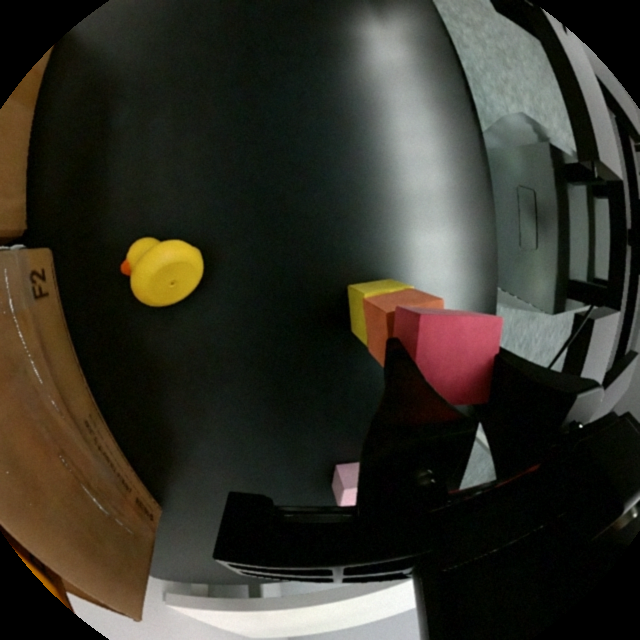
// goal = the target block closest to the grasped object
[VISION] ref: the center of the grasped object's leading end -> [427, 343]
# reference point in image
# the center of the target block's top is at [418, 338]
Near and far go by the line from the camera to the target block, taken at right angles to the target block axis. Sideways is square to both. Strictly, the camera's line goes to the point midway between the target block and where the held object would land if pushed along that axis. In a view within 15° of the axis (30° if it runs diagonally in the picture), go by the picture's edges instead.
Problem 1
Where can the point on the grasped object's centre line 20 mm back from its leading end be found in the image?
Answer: [443, 353]
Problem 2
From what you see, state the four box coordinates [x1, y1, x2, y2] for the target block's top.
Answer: [384, 298, 445, 377]
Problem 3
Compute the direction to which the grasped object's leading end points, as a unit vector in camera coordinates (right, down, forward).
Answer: [0.03, -0.13, 0.99]
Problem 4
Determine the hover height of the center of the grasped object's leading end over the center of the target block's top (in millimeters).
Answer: 7.4 mm
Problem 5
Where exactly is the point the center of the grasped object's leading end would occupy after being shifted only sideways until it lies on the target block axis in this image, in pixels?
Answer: [426, 343]
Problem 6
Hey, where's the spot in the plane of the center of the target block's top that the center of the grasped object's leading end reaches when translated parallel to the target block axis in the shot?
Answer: [419, 338]
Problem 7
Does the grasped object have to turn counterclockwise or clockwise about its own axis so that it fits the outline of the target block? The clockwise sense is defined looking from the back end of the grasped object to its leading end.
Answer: counterclockwise
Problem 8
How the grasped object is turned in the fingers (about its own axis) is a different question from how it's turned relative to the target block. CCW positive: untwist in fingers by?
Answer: +6°
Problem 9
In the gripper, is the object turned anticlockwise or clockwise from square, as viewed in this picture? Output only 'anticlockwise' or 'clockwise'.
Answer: clockwise
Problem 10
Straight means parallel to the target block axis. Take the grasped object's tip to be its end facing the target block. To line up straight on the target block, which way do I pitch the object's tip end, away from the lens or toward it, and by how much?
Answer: Toward the lens, 15°
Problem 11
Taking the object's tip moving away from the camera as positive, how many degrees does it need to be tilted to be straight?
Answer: -15°
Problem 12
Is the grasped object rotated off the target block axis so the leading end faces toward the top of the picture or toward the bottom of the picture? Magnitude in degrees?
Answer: down, 1°
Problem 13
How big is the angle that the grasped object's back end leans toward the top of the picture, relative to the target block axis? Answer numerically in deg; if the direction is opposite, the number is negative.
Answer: 1
